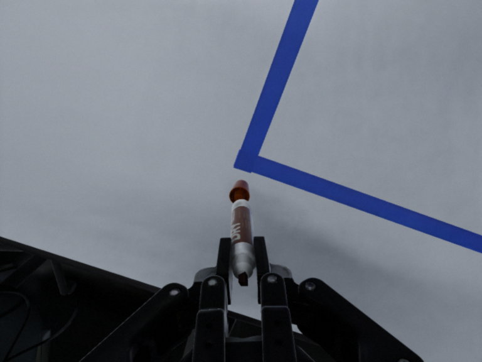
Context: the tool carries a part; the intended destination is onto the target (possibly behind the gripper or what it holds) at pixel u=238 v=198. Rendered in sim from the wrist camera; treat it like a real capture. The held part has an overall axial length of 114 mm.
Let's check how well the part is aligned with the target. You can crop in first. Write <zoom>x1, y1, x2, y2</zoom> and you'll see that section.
<zoom>200, 160, 300, 260</zoom>
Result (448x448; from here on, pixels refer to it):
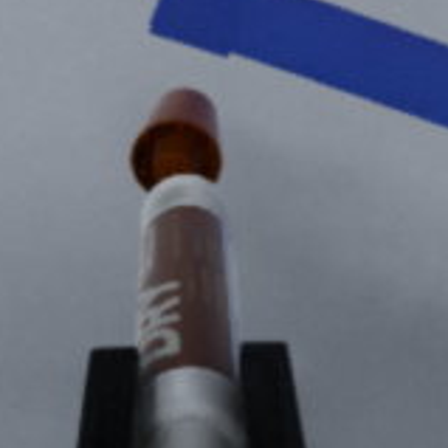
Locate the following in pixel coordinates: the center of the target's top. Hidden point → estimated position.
[173, 172]
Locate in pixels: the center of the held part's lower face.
[186, 214]
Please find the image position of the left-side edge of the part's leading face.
[142, 207]
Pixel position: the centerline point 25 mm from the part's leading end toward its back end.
[187, 264]
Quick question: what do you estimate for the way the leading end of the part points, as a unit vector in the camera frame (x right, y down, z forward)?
[0.00, -0.28, 0.96]
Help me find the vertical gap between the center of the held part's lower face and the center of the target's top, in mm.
5 mm
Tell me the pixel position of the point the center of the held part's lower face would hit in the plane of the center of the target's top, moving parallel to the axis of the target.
[187, 204]
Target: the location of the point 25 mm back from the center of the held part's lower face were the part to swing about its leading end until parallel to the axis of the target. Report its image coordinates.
[175, 277]
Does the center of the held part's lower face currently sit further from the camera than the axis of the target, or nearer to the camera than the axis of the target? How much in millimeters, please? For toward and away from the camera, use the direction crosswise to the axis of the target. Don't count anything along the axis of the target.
further, 7 mm
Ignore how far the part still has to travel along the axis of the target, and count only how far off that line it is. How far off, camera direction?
7 mm too far from the camera.
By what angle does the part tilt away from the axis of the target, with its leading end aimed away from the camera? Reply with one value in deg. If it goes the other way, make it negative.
+7
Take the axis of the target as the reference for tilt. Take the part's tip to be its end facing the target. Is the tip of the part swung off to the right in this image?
No.
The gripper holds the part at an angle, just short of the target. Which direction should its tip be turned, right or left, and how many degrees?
Right, 4 degrees
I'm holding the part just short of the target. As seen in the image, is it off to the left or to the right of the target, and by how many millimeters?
To the right, 4 mm
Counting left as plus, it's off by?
-4 mm
